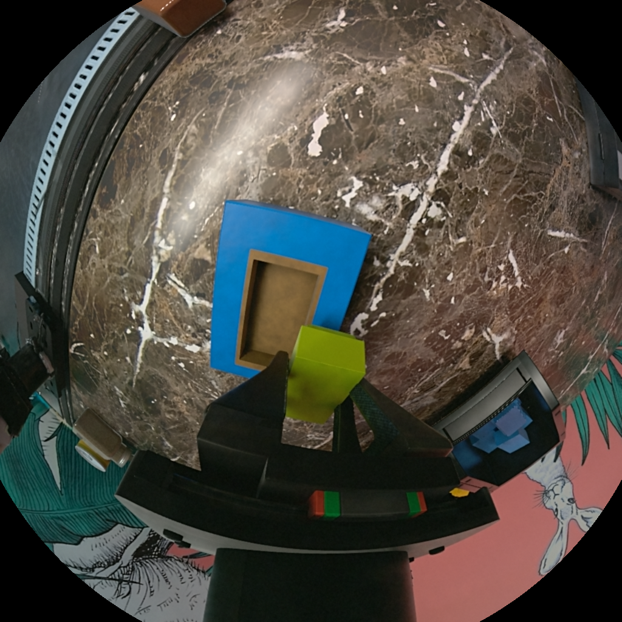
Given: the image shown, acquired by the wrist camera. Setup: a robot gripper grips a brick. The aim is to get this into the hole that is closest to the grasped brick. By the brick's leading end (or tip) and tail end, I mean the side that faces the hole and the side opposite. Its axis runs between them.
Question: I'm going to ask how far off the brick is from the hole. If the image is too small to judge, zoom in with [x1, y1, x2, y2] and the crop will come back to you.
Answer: [160, 170, 460, 470]
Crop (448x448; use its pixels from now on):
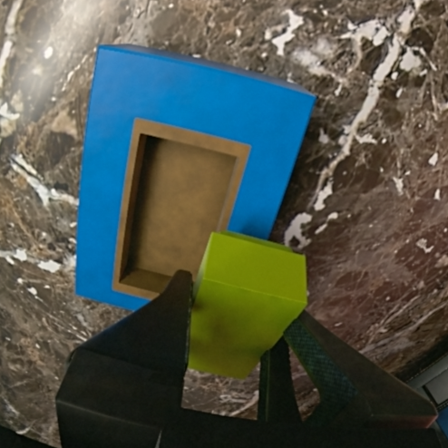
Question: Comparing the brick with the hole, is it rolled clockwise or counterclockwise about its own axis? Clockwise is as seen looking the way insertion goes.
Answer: Clockwise
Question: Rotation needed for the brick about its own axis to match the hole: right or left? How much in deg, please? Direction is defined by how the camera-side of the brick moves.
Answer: Left, 2°
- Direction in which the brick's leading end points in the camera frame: [0.11, -0.65, 0.75]
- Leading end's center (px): [234, 287]
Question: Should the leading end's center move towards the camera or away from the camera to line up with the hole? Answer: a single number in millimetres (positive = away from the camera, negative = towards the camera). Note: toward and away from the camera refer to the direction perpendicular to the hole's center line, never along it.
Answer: -15.8
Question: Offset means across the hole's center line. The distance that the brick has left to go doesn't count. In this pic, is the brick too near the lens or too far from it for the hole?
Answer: Too far
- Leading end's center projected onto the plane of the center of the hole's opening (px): [234, 271]
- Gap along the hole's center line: 10.4 mm
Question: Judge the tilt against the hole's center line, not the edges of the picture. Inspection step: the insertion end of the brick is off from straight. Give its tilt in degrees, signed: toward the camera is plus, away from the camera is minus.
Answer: 16°
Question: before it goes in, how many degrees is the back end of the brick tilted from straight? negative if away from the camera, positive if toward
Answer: -16°
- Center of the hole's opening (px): [171, 227]
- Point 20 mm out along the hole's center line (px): [161, 255]
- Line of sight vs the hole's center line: 31°
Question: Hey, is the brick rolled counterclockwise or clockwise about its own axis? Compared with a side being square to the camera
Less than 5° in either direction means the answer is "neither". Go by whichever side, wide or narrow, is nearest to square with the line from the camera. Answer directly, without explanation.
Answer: Clockwise
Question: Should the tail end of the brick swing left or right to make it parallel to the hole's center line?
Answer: Right
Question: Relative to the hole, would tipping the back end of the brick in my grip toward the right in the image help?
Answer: Yes
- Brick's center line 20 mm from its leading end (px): [228, 331]
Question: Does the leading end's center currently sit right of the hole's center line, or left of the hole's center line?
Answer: Right
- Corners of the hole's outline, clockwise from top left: [139, 132], [240, 157], [198, 302], [118, 283]
